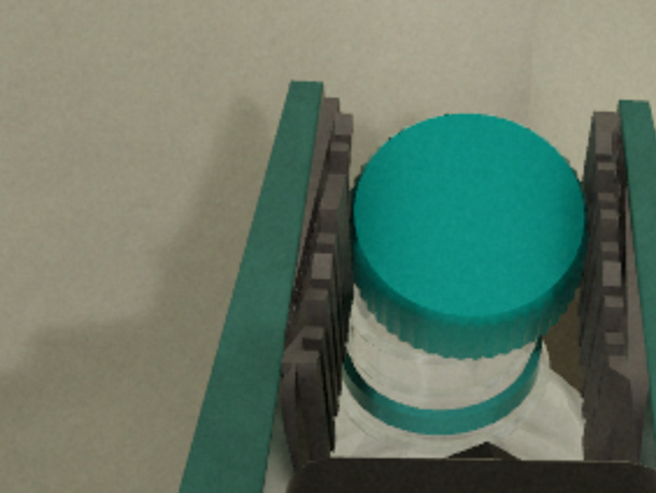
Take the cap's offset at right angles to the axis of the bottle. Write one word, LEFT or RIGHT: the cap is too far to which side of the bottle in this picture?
RIGHT
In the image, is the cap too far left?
No
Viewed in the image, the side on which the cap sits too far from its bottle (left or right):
Right
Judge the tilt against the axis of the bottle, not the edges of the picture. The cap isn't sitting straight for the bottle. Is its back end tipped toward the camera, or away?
Toward
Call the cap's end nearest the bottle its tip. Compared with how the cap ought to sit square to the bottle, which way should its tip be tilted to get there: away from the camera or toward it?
Toward it
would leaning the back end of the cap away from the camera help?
yes
